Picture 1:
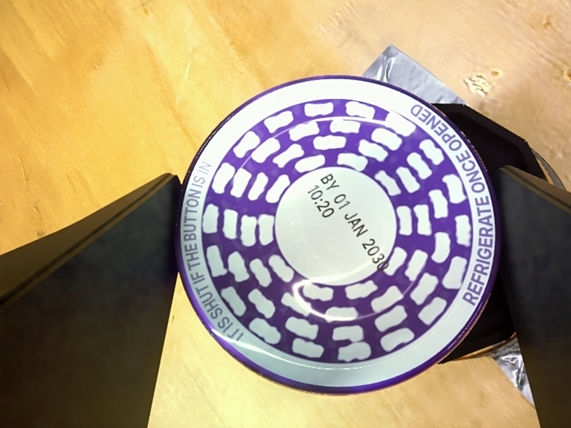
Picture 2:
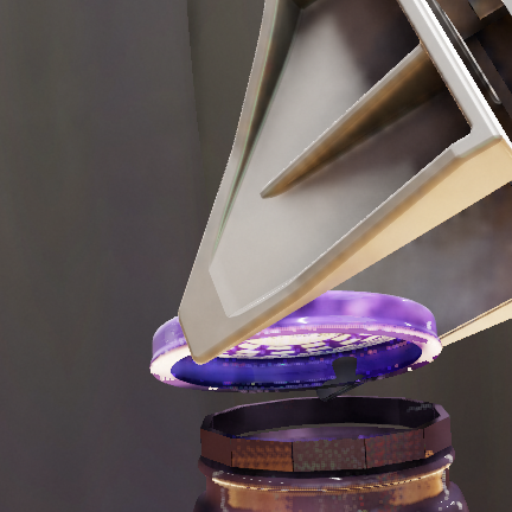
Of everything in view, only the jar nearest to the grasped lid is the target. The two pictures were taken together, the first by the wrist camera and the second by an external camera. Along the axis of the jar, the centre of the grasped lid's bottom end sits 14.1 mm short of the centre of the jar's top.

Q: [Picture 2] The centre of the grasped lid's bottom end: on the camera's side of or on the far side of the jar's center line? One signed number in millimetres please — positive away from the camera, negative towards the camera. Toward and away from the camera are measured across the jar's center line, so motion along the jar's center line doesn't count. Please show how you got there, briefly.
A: Leading end at x=296, y=364, jar at x=322, y=415
Gap along the axis ≈ 14.1 mm
Pushed straight on, it lands at x=299, y=428
Its miss has a component of 11.3 px towards the camera
Scale that way ≈ 0.77 px/mm
Offset = 11.3 / 0.77 = 14.7 mm
Answer: -14.7
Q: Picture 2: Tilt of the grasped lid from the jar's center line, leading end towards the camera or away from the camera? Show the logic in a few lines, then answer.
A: If it were straight, the grasped lid would be seen about 83° from end-on
It's seen about 102° from end-on
Its tail end leans 102 - 83 = 19° away from the camera, so its leading end points towards the camera
Answer: Towards
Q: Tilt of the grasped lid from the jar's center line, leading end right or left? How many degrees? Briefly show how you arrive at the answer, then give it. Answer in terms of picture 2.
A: Leading end at x=296, y=364
10 mm back along its center line: x=292, y=320
If it were straight, that would be at x=293, y=319
The difference has a component of 1.2 px left
At about 4.29 px/mm, that's 1.2 / 4.29 = 0.3 mm
Its tail end leans asin(0.3 / 10) = 2° that way, so its leading end points right
Answer: 2 degrees right
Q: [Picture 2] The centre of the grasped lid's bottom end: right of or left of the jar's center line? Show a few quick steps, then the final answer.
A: Leading end at x=296, y=364, jar at x=322, y=415
Gap along the axis ≈ 14.1 mm
Pushed straight on, it lands at x=299, y=428
Its miss has a component of 23.8 px left
Scale that way ≈ 4.26 px/mm
Offset = 23.8 / 4.26 = 5.6 mm
Answer: Left
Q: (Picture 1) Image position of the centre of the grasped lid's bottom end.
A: x=333, y=231
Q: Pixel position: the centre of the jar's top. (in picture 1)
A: x=416, y=229
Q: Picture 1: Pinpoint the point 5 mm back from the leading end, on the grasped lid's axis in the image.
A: x=334, y=226
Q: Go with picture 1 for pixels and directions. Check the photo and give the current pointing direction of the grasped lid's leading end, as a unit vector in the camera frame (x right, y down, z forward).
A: [0.05, 0.22, 0.98]
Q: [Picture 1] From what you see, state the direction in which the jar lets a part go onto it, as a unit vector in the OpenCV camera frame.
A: [0.33, 0.06, 0.94]
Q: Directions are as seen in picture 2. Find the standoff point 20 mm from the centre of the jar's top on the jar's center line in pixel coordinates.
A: x=318, y=330
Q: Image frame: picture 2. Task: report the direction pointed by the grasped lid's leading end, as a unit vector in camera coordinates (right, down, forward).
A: [0.06, 0.88, -0.46]
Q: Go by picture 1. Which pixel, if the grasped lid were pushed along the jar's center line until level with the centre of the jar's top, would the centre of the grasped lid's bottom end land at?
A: x=348, y=233
